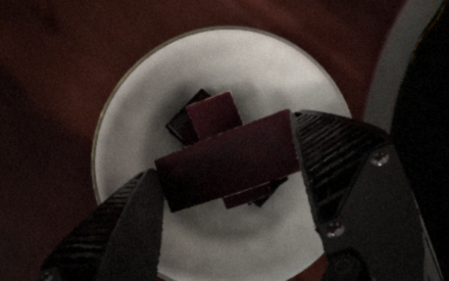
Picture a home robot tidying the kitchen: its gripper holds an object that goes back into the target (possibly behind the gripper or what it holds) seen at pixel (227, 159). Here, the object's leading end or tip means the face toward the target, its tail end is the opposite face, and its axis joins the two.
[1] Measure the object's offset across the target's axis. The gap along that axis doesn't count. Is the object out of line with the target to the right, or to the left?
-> right

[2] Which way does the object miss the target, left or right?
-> right

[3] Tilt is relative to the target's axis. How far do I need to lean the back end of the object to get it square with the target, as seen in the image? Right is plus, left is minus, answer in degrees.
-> 15°

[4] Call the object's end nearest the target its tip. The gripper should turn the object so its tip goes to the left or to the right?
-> So the tip goes to the left.
